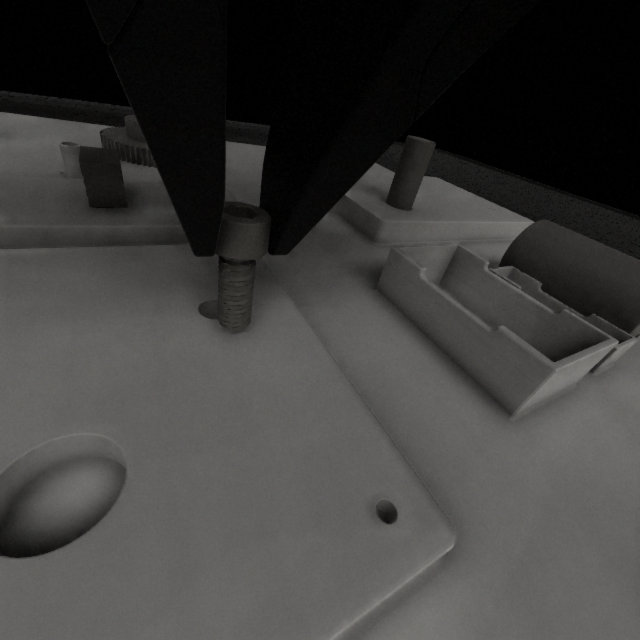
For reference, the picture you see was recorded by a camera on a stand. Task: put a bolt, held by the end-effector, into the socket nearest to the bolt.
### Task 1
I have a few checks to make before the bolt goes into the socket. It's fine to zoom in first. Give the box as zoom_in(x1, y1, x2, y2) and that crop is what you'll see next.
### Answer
zoom_in(100, 230, 320, 450)
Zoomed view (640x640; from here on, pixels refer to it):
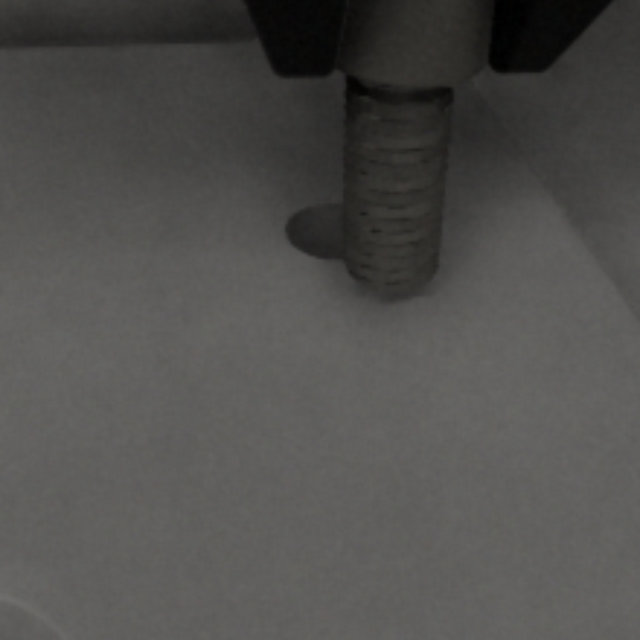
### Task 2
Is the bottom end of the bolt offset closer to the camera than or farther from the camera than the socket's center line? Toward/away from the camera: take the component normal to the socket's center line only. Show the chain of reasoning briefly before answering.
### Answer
Lower end at [390, 263], socket at [337, 228]
Gap along the axis ≈ 2.3 mm
Pushed straight in, it lands at [389, 282]
Its miss has a component of 52.3 px closer to the camera
Scale that way ≈ 6.75 px/mm
Offset = 52.3 / 6.75 = 7.7 mm
Answer: Closer
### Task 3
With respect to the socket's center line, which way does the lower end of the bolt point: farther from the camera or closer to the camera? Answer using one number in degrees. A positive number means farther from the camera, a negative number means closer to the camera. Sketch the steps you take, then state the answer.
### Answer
Lower end at [390, 263]
20 mm back along its center line: [402, 53]
If it were straight, that would be at [401, 57]
The difference has a component of 3.5 px farther from the camera
At about 6.07 px/mm, that's 3.5 / 6.07 = 0.6 mm
Its top leans asin(0.6 / 20) = 2° that way, so its lower end points closer to the camera
Answer: -2
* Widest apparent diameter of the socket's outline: 99 px
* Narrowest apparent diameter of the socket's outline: 57 px
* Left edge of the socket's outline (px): [286, 227]
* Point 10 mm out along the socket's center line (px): [337, 138]
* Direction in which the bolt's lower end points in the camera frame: [-0.20, 0.79, 0.57]
